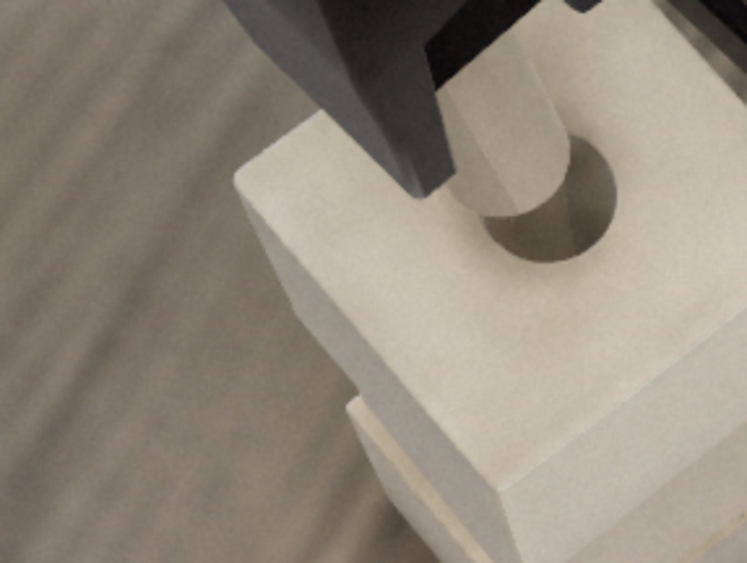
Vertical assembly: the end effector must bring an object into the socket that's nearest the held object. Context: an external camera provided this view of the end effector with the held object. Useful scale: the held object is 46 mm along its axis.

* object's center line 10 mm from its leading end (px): [471, 97]
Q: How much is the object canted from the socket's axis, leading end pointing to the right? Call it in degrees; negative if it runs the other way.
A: 7
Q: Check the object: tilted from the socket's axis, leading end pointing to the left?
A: no
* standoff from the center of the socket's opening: 4.3 mm
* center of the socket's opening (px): [547, 195]
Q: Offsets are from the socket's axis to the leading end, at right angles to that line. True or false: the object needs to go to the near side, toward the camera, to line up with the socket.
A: True
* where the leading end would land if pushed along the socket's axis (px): [511, 184]
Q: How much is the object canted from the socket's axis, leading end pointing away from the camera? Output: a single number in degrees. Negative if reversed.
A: 1
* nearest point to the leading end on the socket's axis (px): [542, 169]
